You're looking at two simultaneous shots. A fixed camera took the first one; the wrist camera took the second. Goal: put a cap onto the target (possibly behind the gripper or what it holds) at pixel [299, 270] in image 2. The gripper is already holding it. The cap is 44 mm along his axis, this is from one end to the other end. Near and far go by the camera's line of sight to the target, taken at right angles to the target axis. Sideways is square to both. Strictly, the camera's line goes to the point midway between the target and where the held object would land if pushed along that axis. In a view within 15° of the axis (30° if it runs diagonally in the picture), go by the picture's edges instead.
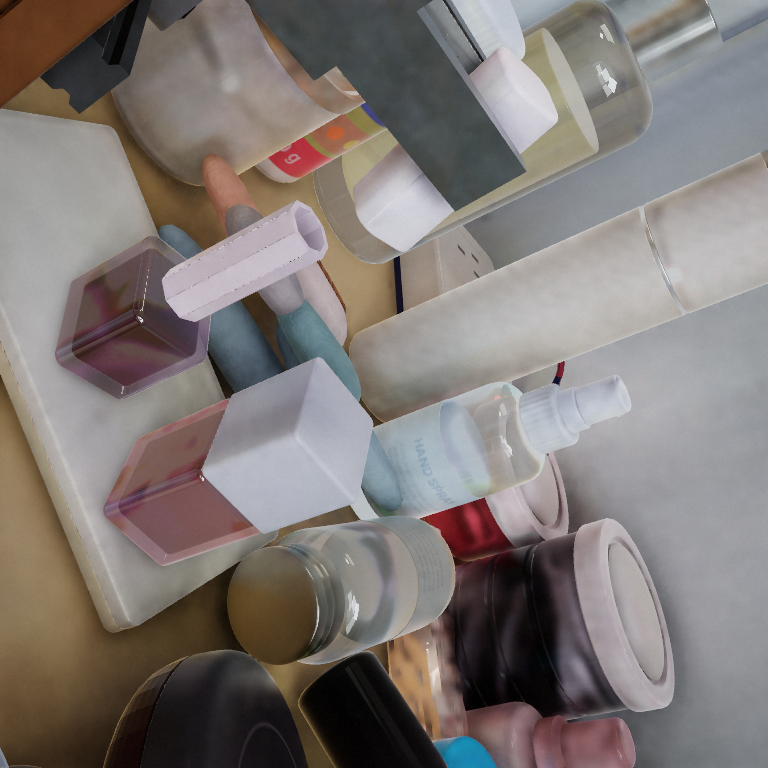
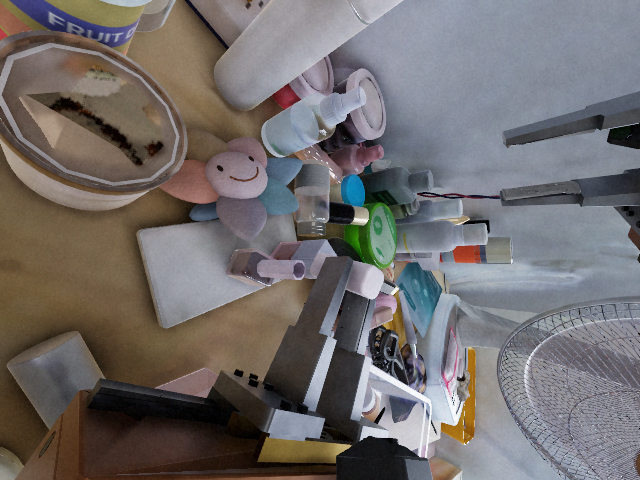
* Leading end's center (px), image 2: (321, 266)
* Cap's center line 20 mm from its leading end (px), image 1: (444, 160)
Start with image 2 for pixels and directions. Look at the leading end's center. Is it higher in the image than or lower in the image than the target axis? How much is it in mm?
Higher, 3.2 mm
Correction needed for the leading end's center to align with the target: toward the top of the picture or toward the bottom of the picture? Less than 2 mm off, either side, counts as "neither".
Down
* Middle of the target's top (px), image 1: (309, 229)
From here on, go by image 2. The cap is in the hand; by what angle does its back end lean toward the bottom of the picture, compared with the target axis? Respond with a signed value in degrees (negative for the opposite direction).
10
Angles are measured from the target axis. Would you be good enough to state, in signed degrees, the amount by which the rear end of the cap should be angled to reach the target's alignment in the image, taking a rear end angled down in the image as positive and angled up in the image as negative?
-10°
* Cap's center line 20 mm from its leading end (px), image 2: (342, 272)
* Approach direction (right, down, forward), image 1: [-0.83, 0.34, 0.43]
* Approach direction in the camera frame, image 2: [-0.76, 0.05, 0.65]
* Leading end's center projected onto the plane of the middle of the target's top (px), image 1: (321, 248)
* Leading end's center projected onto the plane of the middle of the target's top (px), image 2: (303, 265)
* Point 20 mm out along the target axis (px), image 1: (382, 190)
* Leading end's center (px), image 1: (380, 218)
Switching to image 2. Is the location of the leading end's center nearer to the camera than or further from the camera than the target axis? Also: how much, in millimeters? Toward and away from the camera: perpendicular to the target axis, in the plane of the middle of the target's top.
Further, 4.1 mm
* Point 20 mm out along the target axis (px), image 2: (321, 271)
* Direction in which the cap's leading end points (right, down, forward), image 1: [-0.68, 0.51, 0.52]
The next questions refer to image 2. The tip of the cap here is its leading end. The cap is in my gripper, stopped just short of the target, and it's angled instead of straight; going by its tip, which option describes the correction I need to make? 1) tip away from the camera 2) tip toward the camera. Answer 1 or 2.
2
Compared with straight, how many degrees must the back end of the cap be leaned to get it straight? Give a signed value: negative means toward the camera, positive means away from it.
+10°
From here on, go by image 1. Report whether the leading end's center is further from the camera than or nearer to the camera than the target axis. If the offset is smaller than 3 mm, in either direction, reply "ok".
ok
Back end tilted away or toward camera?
toward
